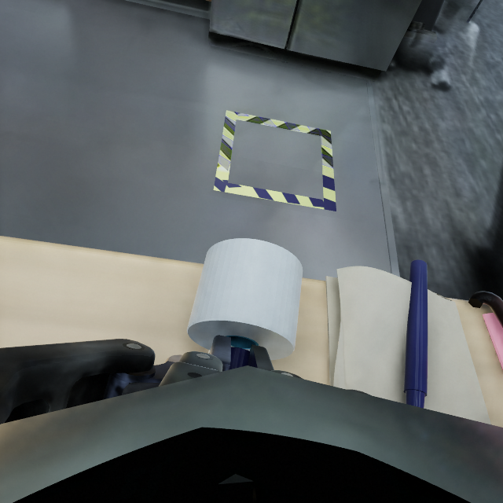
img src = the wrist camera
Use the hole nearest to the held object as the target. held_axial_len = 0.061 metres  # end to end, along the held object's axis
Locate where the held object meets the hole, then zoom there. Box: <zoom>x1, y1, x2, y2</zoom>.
<zoom>190, 270, 290, 370</zoom>
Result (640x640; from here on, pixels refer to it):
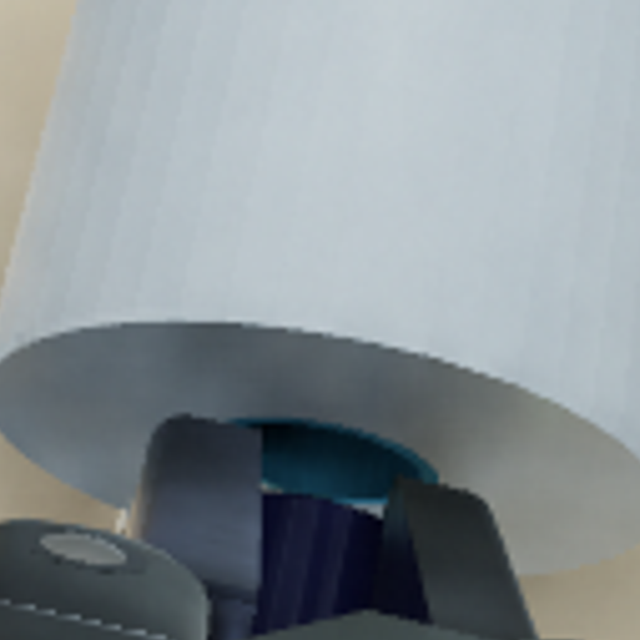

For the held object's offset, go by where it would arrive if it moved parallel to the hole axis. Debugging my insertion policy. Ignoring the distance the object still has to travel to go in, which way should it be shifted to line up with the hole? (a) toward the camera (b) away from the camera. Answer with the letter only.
b

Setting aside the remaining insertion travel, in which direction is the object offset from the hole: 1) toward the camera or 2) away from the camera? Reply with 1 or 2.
1

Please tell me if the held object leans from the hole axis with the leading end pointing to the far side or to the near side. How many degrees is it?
Near side, 2°
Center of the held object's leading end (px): (309, 521)
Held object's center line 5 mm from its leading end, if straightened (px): (295, 601)
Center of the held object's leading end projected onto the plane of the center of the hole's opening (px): (323, 447)
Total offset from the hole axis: 2.9 mm
